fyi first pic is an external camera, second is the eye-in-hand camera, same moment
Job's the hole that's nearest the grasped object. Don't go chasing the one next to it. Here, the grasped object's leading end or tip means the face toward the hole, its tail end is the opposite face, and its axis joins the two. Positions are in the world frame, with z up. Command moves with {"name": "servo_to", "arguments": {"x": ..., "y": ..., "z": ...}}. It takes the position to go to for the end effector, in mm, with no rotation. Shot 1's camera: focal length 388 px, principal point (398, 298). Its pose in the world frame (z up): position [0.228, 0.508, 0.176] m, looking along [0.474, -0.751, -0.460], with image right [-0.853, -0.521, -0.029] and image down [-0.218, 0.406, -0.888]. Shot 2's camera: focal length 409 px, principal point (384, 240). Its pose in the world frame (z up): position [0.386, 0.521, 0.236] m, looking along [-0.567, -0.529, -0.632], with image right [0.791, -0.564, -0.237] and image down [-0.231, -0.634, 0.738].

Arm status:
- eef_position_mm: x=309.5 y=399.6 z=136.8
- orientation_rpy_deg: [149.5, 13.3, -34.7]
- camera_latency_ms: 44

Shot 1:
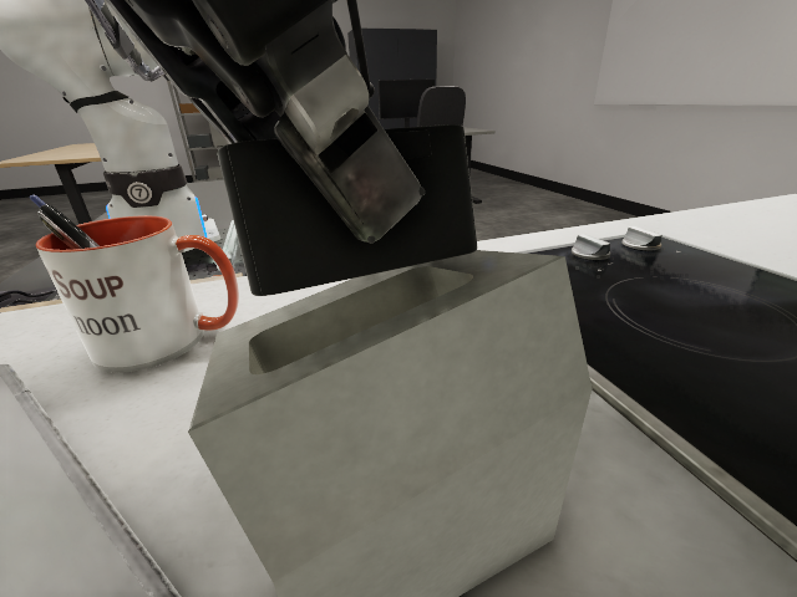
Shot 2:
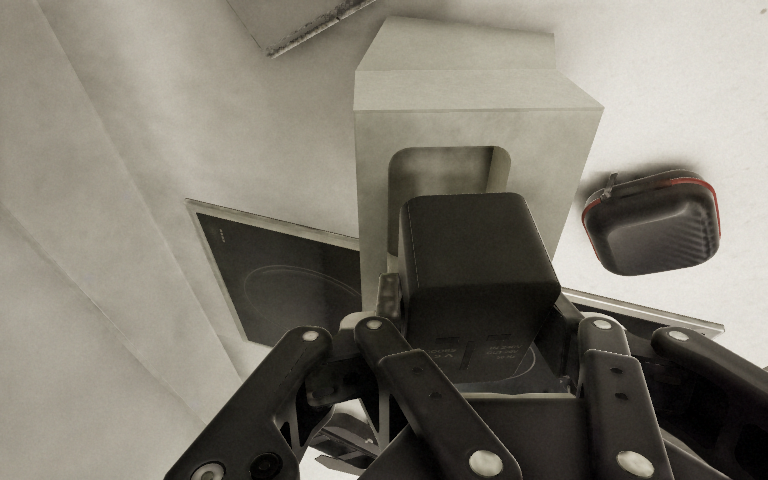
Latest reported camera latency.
44 ms
